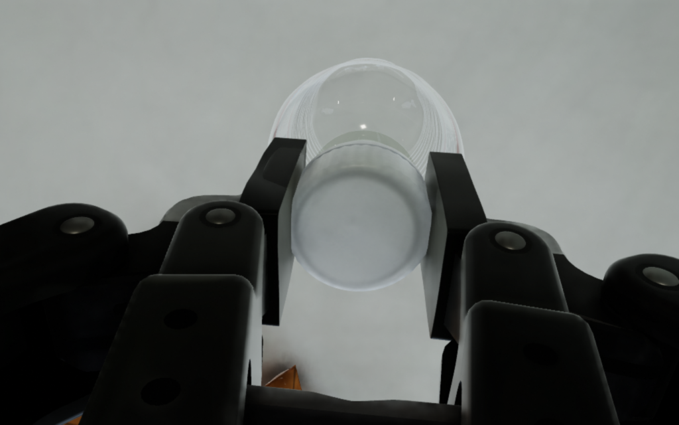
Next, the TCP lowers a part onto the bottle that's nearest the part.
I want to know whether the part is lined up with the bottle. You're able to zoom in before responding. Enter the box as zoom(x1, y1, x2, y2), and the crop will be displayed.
zoom(220, 10, 470, 260)
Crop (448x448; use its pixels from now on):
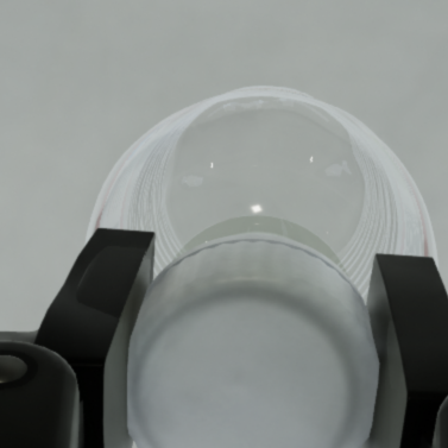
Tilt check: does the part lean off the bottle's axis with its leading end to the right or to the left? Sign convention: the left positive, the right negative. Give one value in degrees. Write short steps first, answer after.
Leading end at [251, 347]
10 mm back along its center line: [250, 379]
If it were straight, that would be at [249, 371]
The difference has a component of 0.6 px to the right
At about 9.11 px/mm, that's 0.6 / 9.11 = 0.1 mm
Its tail end leans asin(0.1 / 10) = 1° that way, so its leading end points to the left
Answer: 1
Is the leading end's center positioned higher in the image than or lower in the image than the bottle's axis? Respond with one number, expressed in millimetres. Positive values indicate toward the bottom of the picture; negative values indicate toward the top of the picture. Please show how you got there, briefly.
Leading end at [251, 347], bottle at [255, 315]
Gap along the axis ≈ 30.0 mm
Pushed straight on, it lands at [255, 295]
Its miss has a component of 20.5 px toward the top of the picture
Scale that way ≈ 6.61 px/mm
Offset = 20.5 / 6.61 = 3.1 mm
Answer: -3.1
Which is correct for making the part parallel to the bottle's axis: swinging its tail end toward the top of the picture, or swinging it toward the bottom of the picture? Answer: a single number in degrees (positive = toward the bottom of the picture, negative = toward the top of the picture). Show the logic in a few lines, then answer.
Leading end at [251, 347]
10 mm back along its center line: [250, 379]
If it were straight, that would be at [249, 371]
The difference has a component of 8.3 px toward the bottom of the picture
At about 8.73 px/mm, that's 8.3 / 8.73 = 1.0 mm
Its tail end leans asin(1.0 / 10) = 6° that way, so its leading end points toward the top of the picture
Answer: -6
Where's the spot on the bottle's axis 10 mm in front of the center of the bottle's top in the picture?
[254, 332]
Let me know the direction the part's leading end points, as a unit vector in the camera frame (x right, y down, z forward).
[0.05, -0.36, 0.93]
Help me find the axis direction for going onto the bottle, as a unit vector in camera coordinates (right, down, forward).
[0.06, -0.27, 0.96]
